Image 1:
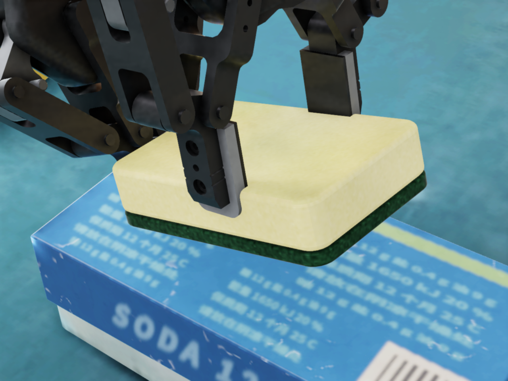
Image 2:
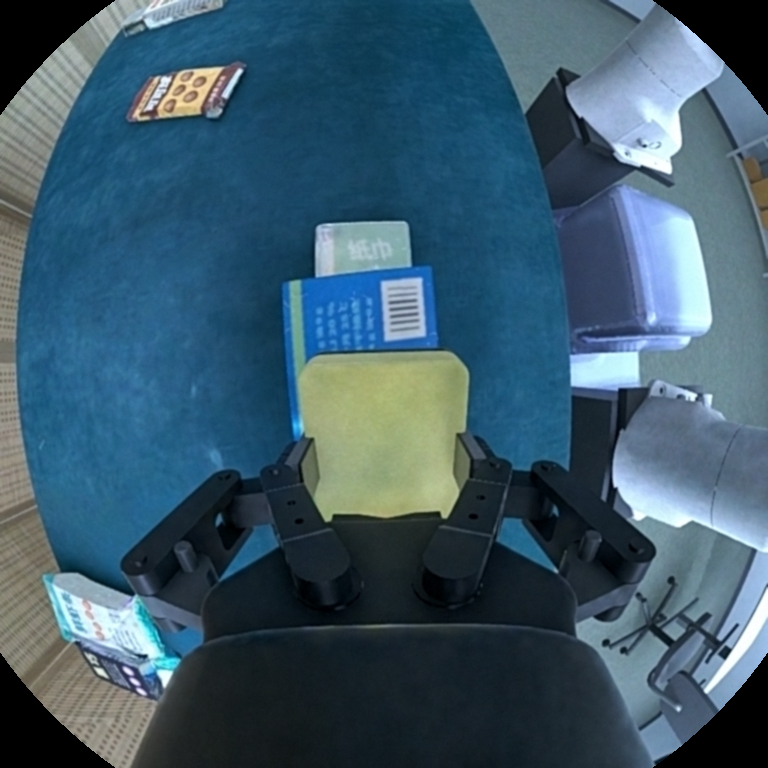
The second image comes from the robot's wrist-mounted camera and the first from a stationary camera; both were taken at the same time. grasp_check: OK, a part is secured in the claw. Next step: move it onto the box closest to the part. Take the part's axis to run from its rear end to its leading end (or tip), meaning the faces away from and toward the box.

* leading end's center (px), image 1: [273, 203]
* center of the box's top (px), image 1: [287, 263]
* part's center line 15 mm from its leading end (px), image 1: [265, 170]
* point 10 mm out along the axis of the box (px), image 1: [286, 246]
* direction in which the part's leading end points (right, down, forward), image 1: [0.22, 0.89, 0.41]
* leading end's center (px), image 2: [385, 448]
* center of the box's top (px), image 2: [370, 435]
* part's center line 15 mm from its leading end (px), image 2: [386, 463]
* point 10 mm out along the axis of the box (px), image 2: [370, 438]
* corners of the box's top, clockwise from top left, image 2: [281, 275], [432, 265], [448, 563], [317, 578]
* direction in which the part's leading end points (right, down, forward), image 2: [-0.01, -0.32, 0.95]
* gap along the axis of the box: 38 mm
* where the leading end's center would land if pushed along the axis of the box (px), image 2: [379, 434]
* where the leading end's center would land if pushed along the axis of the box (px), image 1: [278, 272]
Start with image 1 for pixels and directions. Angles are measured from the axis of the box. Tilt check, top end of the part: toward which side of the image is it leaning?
Left
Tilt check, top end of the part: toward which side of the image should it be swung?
Right
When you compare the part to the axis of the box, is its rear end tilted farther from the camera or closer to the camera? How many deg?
14° farther
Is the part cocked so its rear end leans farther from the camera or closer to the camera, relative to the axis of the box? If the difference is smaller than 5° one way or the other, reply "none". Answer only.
farther
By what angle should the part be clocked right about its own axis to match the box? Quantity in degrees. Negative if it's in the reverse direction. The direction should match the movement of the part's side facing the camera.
2
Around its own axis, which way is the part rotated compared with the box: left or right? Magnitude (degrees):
2° left
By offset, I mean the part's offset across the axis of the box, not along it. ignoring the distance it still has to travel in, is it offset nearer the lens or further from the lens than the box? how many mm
nearer the lens, 5 mm
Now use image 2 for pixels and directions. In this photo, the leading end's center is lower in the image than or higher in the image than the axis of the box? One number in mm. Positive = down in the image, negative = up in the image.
-1
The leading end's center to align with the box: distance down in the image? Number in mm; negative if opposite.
1
